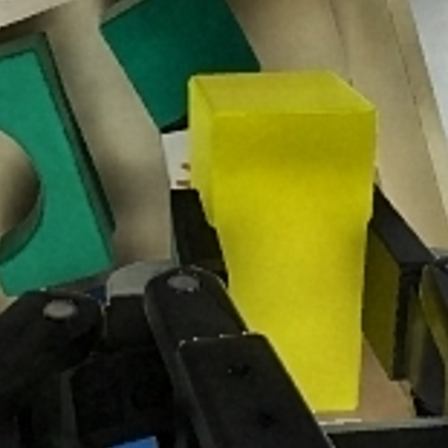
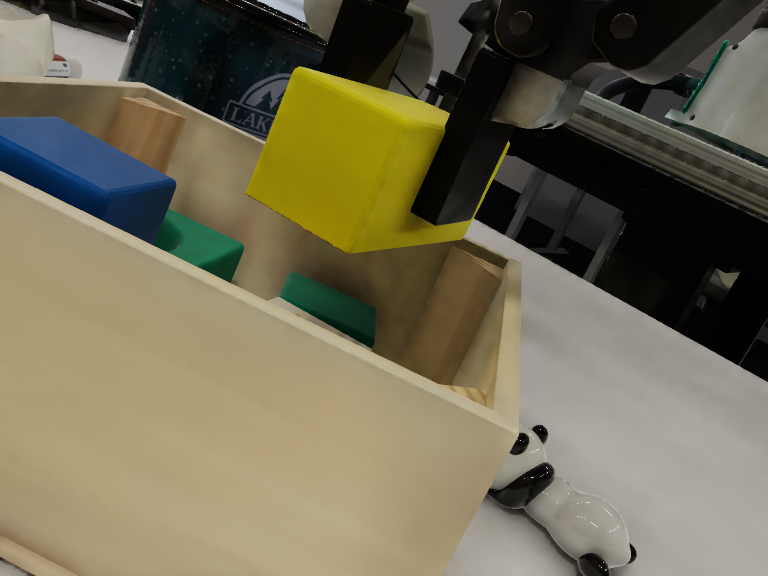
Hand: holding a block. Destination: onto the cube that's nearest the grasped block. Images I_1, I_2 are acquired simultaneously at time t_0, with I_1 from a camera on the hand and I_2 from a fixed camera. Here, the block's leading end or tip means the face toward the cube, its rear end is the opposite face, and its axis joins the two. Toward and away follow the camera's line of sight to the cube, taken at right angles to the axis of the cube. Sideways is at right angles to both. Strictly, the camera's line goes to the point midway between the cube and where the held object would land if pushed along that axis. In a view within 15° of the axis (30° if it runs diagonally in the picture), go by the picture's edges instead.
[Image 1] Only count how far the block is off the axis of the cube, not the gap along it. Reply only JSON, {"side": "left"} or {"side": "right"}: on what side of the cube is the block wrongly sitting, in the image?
{"side": "right"}
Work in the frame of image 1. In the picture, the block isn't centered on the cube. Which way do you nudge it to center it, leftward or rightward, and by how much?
Leftward, 2.6 mm
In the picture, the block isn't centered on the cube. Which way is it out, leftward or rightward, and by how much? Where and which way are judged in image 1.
Rightward, 2.6 mm
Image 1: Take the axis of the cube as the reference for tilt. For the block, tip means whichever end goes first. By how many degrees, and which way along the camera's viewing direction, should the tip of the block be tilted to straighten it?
2° away from the camera
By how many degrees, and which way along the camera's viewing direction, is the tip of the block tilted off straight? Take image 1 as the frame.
2° toward the camera
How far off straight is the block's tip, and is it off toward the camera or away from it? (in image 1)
2°, toward the camera
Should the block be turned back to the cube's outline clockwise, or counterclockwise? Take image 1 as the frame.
counterclockwise
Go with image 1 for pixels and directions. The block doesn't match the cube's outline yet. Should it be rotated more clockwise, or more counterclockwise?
It should be rotated more counterclockwise.
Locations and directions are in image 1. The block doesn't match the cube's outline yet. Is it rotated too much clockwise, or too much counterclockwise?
It's rotated too much clockwise.
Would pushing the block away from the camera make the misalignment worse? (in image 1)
No
